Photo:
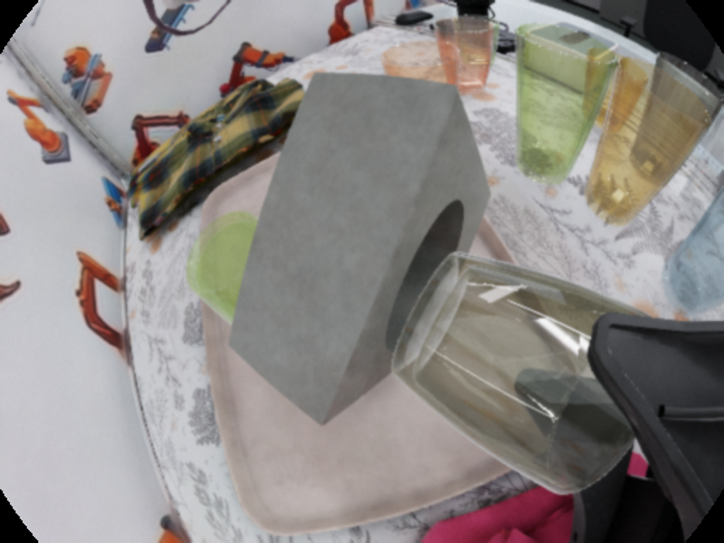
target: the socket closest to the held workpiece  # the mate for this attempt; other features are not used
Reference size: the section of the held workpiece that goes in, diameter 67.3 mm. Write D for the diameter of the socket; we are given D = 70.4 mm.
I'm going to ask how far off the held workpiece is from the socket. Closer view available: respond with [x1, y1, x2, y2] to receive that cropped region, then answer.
[260, 100, 650, 490]
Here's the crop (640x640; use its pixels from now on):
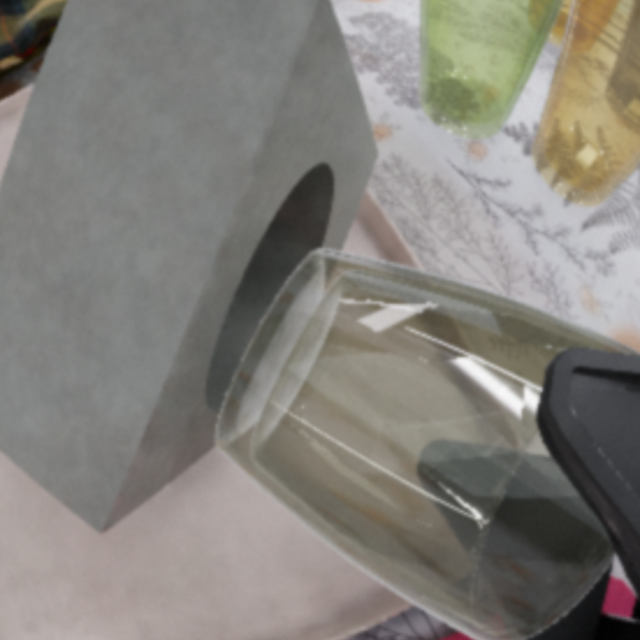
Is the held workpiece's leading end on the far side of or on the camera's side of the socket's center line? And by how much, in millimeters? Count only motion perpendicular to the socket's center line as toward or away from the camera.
Hard to tell from this view: probably between 15.0 mm to the camera's side and 3.0 mm to the camera's side. I'd look again from closer, or from another side.
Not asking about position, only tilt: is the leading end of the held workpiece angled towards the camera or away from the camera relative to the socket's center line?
Away
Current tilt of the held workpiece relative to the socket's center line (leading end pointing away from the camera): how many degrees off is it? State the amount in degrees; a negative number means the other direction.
1.7
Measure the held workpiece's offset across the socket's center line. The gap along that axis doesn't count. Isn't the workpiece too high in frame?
No
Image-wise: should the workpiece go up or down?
Up
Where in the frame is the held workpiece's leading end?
[275, 351]
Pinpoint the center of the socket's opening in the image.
[279, 292]
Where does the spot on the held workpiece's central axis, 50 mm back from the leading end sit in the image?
[460, 445]
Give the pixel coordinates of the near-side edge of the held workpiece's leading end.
[245, 345]
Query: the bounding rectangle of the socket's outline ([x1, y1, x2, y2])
[205, 163, 333, 412]
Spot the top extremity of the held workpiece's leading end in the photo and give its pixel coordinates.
[323, 249]
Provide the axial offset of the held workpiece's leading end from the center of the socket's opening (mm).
7.3 mm
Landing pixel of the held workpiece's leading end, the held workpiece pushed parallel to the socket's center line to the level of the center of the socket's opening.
[249, 337]
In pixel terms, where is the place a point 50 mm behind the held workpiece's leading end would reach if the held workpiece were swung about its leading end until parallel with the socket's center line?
[459, 444]
